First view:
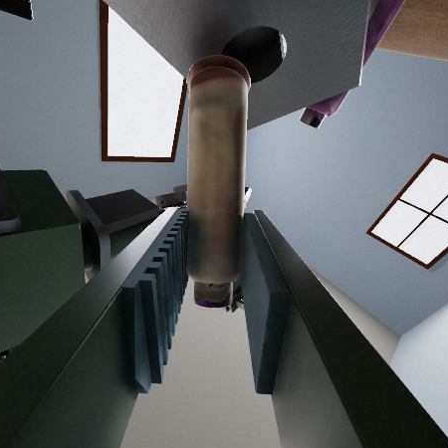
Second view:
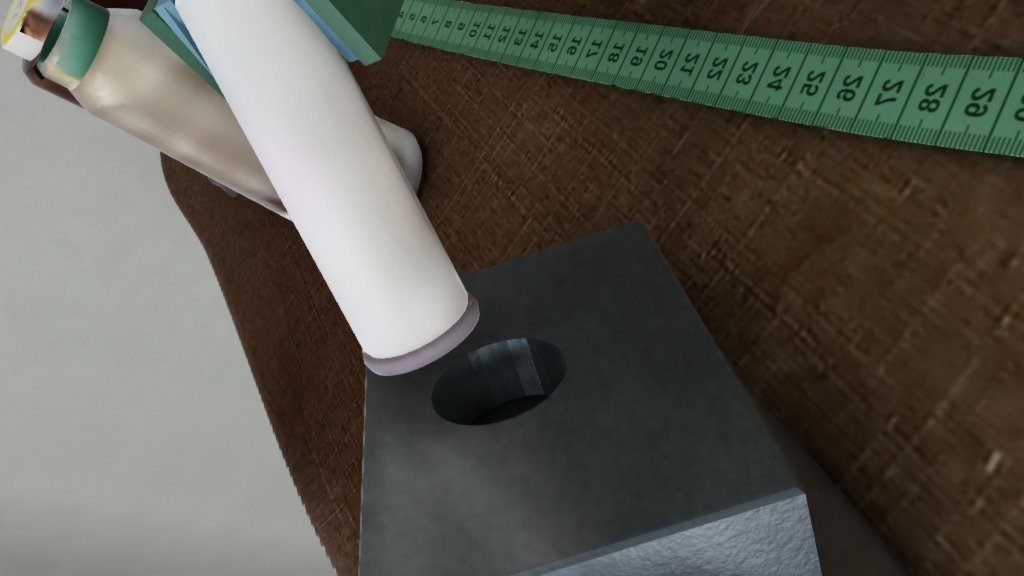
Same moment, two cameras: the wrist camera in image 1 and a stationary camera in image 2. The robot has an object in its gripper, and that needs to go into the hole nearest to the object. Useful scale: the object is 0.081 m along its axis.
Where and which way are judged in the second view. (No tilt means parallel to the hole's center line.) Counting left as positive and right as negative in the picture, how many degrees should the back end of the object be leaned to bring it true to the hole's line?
-7.4°
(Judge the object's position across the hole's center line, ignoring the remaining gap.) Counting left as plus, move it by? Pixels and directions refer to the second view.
-10 mm
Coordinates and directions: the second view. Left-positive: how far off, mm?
10 mm
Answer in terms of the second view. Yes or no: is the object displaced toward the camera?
No
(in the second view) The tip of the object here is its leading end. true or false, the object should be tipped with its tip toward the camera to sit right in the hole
false
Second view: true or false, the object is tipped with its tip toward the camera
true
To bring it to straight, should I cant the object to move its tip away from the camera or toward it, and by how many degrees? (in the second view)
Tip away from the camera, 5.1°
